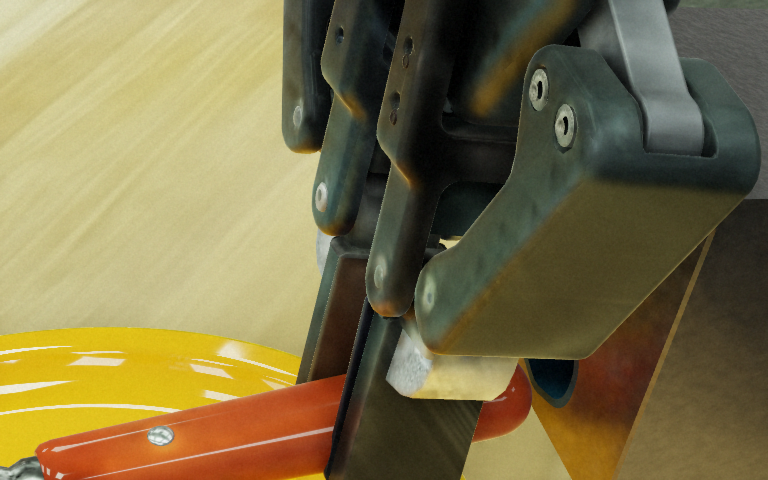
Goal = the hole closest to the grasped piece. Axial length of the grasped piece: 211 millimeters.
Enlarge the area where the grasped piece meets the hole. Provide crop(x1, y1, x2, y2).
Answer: crop(190, 40, 630, 480)
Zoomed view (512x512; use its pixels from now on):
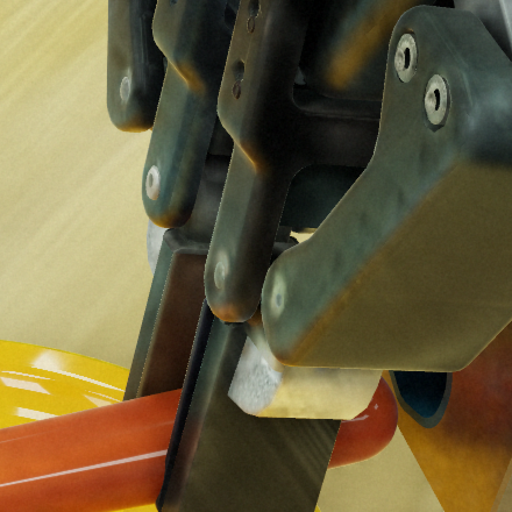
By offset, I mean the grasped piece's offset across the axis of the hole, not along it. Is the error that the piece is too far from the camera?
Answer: Yes
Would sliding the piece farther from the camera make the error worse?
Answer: Yes
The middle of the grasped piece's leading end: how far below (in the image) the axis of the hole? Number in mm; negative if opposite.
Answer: 7
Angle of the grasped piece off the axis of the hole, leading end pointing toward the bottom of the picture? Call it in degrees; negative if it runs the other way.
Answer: -8
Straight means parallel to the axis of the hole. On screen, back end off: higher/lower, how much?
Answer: Lower, 8°
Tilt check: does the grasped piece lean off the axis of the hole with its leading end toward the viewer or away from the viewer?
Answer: toward
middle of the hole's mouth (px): (416, 355)
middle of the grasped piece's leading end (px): (391, 400)
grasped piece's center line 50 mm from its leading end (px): (76, 465)
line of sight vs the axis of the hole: 63°
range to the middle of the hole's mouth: 36.8 cm
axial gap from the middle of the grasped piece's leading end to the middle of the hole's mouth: 3 mm
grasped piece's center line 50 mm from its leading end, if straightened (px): (81, 418)
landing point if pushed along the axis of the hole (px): (406, 399)
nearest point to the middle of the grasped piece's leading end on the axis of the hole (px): (401, 356)
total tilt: 10°
